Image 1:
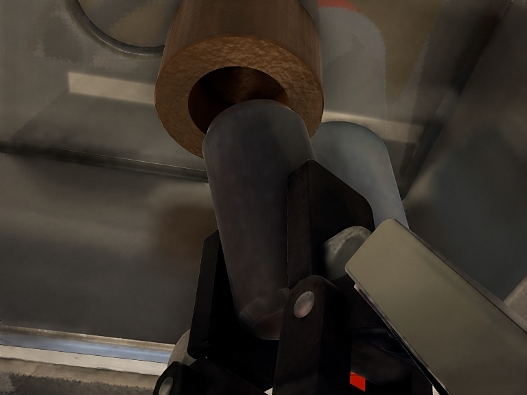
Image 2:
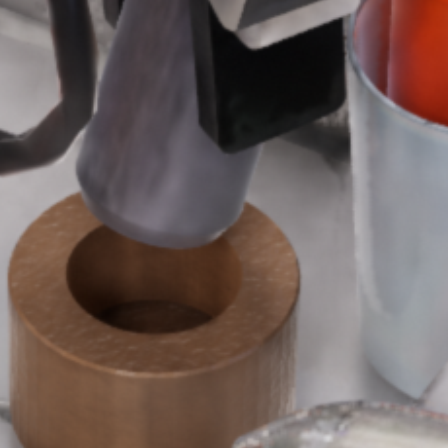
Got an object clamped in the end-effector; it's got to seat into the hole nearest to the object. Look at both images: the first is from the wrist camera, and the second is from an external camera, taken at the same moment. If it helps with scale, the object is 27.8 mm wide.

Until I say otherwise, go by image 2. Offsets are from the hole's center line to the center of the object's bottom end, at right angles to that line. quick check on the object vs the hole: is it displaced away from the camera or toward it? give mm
away from the camera, 4 mm
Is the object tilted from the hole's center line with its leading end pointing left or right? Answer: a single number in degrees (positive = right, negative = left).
-14
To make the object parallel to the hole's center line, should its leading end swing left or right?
right
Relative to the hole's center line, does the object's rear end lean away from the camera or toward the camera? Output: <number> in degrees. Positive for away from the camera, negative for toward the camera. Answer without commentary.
+10
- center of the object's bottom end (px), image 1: [251, 129]
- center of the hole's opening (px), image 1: [238, 108]
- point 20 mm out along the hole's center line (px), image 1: [234, 158]
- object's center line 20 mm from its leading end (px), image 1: [267, 191]
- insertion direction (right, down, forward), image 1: [0.03, -0.74, 0.67]
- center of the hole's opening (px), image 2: [154, 273]
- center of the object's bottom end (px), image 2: [152, 206]
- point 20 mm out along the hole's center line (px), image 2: [155, 180]
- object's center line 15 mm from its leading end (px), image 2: [176, 129]
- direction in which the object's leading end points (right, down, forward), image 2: [-0.25, 0.83, 0.50]
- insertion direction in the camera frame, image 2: [0.00, 0.75, 0.66]
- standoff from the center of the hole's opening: 11 mm
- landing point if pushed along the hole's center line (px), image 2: [151, 255]
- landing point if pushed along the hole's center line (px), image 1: [253, 103]
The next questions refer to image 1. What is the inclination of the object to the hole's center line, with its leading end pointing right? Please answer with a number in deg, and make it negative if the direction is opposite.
-15
